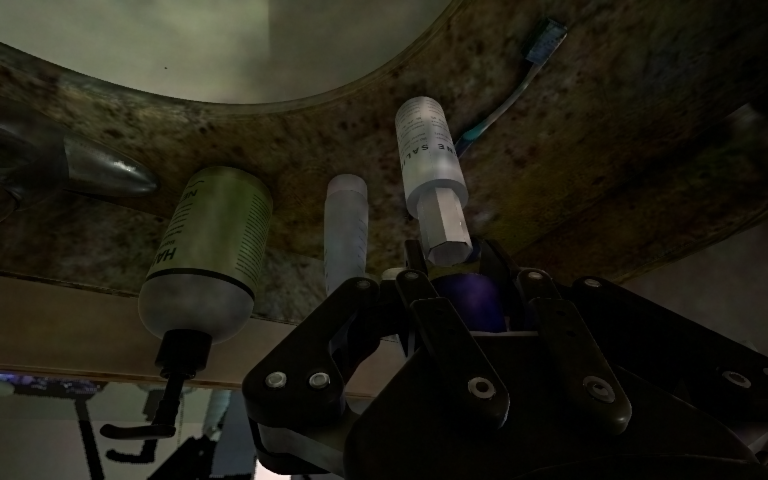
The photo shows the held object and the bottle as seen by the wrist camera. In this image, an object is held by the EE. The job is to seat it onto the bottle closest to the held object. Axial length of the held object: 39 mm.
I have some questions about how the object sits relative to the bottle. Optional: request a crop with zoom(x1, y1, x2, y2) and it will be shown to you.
zoom(390, 200, 530, 340)
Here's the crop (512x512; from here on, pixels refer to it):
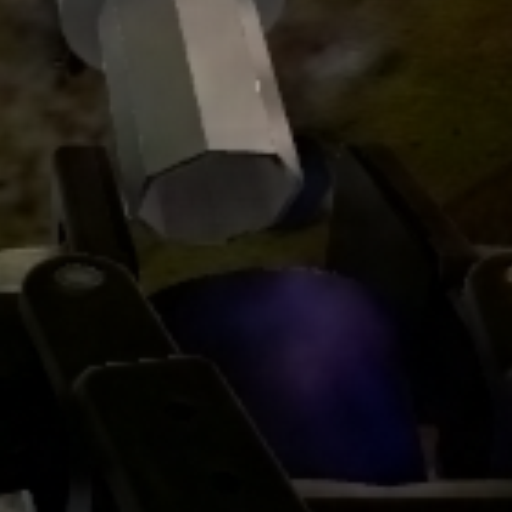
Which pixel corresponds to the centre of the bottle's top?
(216, 200)
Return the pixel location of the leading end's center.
(249, 335)
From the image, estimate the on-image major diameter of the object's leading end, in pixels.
288
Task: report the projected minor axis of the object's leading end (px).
126
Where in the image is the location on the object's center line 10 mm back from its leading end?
(259, 410)
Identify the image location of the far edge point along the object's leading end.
(261, 392)
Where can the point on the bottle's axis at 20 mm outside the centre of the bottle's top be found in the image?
(245, 330)
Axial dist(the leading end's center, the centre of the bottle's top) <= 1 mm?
No
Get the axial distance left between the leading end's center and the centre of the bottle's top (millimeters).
20.8
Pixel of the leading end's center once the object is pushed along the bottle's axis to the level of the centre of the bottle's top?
(219, 200)
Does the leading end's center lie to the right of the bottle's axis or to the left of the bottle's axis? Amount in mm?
0.4 mm right
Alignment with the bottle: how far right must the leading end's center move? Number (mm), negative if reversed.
-0.4
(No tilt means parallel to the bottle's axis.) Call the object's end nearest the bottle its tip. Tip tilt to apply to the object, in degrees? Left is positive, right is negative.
+4°
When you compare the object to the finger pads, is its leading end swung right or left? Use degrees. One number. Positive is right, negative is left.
+1
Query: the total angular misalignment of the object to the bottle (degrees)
4
